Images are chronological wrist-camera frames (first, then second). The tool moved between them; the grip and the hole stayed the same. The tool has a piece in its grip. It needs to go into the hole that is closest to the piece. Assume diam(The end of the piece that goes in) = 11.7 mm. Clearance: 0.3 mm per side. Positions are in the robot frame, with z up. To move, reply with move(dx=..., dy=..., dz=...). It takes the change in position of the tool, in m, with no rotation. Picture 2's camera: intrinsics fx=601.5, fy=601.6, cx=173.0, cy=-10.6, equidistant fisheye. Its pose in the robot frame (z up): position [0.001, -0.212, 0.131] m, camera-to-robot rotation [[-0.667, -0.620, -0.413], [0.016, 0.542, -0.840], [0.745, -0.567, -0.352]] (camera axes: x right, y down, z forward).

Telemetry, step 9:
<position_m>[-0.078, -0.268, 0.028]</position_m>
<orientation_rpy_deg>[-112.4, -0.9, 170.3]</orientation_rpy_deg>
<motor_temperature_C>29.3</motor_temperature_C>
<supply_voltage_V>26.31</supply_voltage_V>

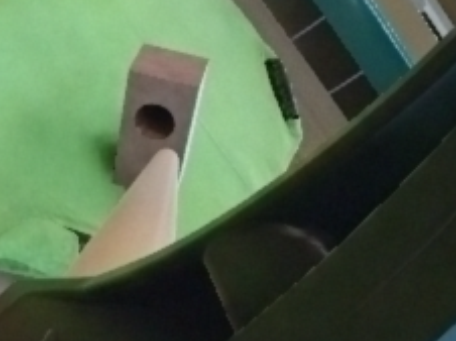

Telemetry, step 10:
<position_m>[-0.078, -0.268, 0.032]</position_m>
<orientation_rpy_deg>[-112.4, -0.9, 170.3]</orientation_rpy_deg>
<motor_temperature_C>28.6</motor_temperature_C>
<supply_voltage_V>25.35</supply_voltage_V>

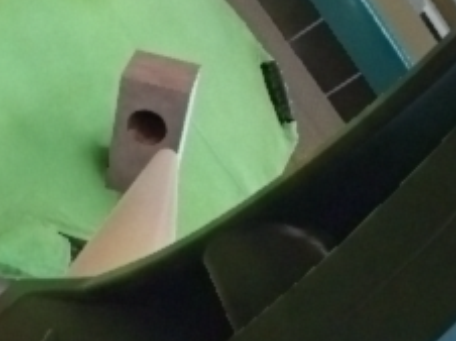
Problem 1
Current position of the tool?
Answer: [-0.078, -0.268, 0.032]

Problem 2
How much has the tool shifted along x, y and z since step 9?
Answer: [0.000, 0.000, 0.004]

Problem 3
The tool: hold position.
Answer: move(dx=0.000, dy=0.000, dz=0.000)

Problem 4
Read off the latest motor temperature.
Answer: 28.6 C
